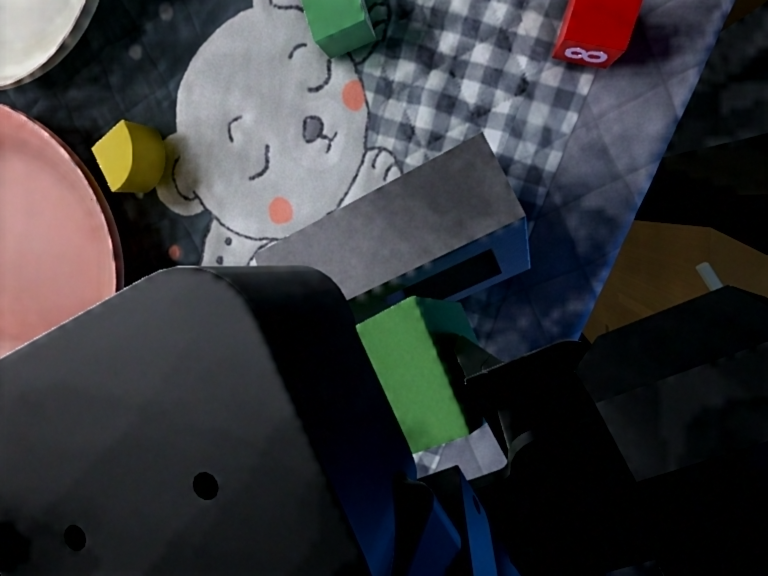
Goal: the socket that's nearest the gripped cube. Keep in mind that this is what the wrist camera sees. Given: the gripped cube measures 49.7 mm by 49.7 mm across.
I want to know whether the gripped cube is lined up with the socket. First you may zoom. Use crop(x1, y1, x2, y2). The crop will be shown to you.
crop(110, 106, 580, 576)
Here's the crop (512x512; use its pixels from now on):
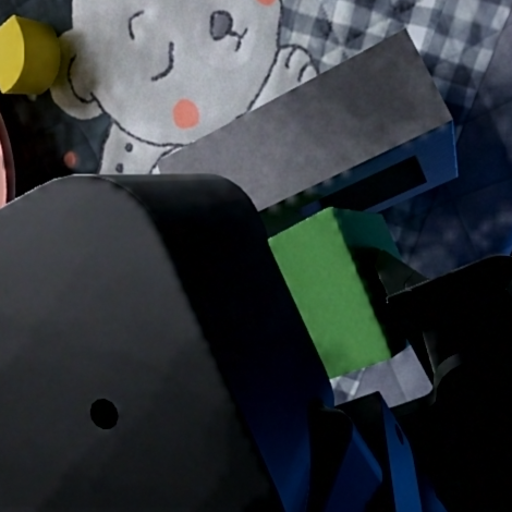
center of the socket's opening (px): [366, 195]
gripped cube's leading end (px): [305, 237]
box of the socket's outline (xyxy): [293, 154, 427, 225]
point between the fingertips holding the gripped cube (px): [320, 290]
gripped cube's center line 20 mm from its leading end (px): [324, 285]
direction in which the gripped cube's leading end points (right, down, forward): [-0.35, -0.89, 0.28]
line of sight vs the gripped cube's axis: 79°
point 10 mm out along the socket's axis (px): [375, 216]
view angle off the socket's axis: 76°
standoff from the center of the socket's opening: 11.3 mm
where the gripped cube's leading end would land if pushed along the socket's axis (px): [295, 211]
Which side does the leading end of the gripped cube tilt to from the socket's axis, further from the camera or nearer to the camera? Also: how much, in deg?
0°
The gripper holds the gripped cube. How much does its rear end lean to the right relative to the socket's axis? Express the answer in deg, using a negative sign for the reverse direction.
1
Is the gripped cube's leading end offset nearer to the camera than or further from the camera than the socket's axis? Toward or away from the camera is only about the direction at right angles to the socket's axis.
nearer
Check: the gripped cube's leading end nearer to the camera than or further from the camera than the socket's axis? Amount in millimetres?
nearer, 19.1 mm
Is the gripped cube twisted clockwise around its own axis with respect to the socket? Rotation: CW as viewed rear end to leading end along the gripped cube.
no
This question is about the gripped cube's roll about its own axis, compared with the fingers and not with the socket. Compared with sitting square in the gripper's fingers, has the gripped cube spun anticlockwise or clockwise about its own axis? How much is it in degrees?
anticlockwise, 12°
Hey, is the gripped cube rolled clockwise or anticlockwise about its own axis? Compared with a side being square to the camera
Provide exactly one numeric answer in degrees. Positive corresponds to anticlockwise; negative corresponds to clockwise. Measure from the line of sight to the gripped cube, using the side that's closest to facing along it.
27
